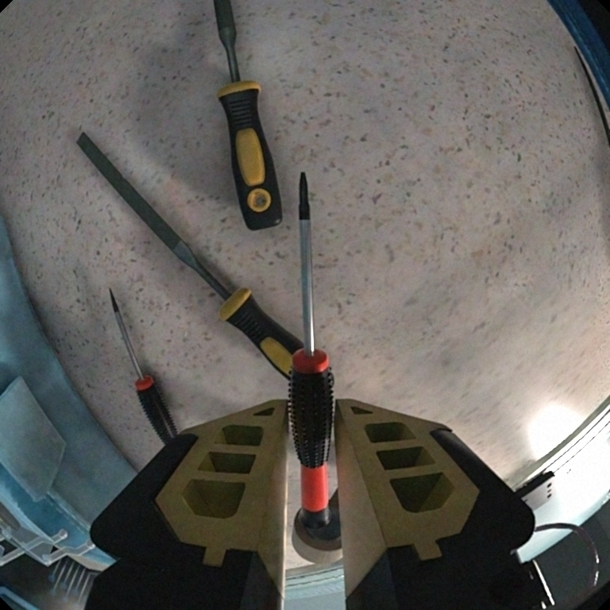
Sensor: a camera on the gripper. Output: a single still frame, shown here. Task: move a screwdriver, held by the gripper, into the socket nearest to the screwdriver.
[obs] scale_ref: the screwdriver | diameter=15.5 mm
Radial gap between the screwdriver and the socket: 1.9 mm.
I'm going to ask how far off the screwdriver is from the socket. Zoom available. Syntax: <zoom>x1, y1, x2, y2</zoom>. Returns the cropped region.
<zoom>240, 450, 370, 580</zoom>
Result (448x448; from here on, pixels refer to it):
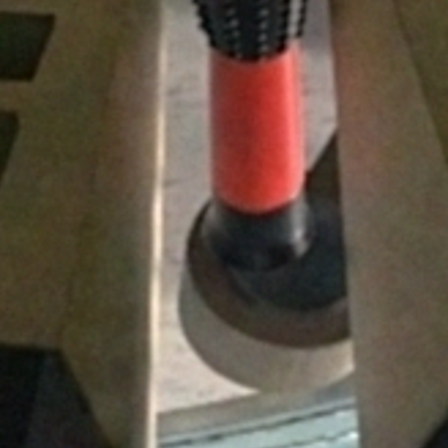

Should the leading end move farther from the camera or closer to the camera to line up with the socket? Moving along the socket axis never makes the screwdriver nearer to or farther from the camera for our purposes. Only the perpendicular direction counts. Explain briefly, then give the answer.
Leading end at [258, 232], socket at [297, 254]
Gap along the axis ≈ 0.8 mm
Pushed straight in, it lands at [257, 235]
Its miss has a component of 10.1 px farther from the camera
Scale that way ≈ 5.76 px/mm
Offset = 10.1 / 5.76 = 1.8 mm
Final answer: Closer

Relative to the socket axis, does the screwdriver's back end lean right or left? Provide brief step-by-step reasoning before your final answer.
Leading end at [258, 232]
30 mm back along its center line: [255, 122]
If it were straight, that would be at [285, 121]
The difference has a component of 28.8 px left
At about 8.21 px/mm, that's 28.8 / 8.21 = 3.5 mm
Its back end leans asin(3.5 / 30) = 7° that way, so its leading end points right
Final answer: Left

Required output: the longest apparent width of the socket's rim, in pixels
137

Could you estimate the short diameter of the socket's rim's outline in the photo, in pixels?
111

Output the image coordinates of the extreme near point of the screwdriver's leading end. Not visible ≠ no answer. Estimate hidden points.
[245, 276]

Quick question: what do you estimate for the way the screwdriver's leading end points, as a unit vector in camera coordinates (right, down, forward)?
[0.04, 0.94, 0.34]

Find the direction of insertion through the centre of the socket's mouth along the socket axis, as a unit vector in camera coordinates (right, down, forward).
[-0.09, 0.94, 0.34]
